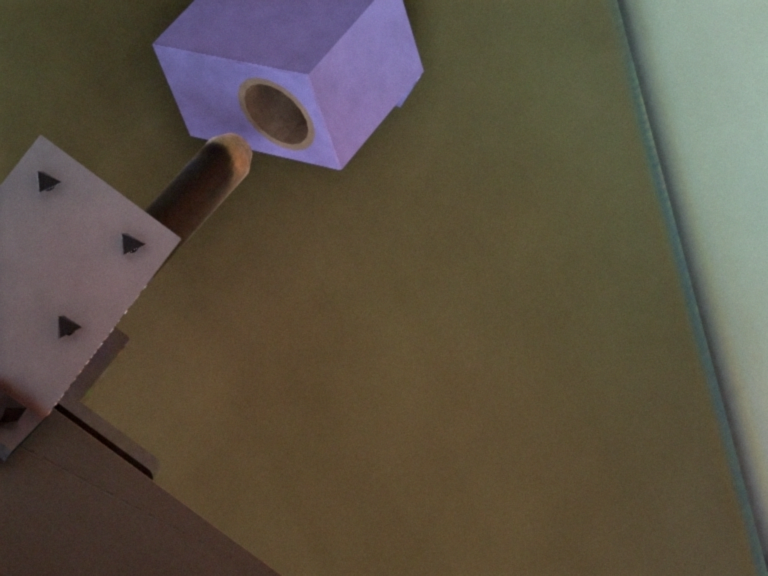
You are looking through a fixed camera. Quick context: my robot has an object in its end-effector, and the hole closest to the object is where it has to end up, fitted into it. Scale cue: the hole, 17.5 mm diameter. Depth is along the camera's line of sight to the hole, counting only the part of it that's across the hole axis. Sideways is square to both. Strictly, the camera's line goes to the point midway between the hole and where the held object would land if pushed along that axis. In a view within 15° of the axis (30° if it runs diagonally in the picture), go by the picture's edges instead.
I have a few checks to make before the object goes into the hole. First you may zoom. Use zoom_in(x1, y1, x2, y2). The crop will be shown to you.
zoom_in(90, 30, 330, 270)
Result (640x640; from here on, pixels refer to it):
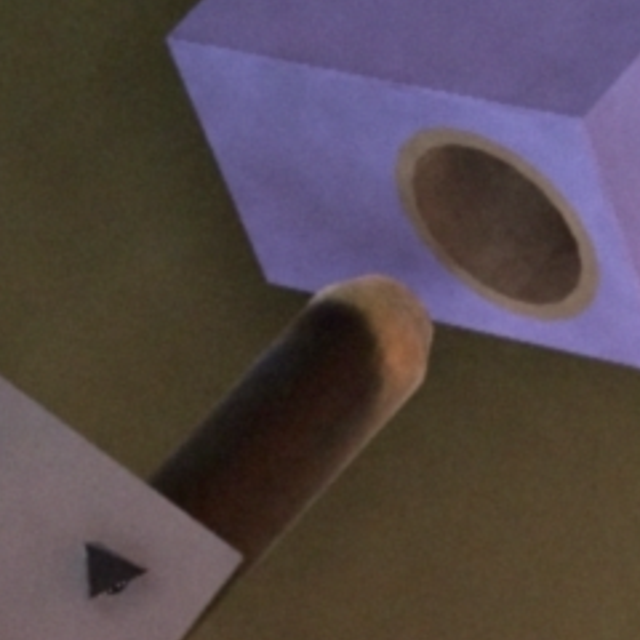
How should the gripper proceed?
Move the object 5 mm nearer to the camera. Then guide it straight in.
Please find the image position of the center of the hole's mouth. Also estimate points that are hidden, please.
(496,225)
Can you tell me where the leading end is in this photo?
(396,309)
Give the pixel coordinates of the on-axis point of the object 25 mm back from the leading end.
(222,498)
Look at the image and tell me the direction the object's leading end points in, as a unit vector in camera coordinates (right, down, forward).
[0.53, -0.66, 0.53]
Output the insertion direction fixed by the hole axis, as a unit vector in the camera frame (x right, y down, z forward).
[0.52, -0.67, 0.52]
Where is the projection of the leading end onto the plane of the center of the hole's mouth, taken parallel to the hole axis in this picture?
(459,237)
